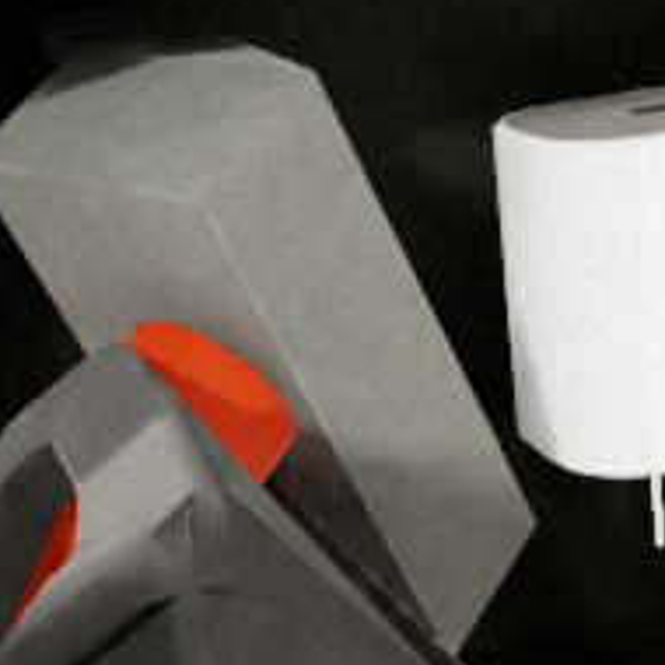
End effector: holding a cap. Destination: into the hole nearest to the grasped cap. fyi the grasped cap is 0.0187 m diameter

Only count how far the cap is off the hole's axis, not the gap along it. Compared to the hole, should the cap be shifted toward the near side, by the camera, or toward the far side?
Toward the far side, 3 mm.
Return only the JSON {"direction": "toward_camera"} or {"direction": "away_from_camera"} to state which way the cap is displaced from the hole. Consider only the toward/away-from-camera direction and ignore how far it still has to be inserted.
{"direction": "toward_camera"}
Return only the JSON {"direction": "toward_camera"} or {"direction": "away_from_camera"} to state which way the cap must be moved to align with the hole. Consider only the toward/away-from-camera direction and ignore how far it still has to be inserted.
{"direction": "away_from_camera"}
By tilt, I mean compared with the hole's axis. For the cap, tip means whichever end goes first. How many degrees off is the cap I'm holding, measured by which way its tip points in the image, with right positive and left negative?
-3.7°
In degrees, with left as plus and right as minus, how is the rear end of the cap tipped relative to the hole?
-3.7°
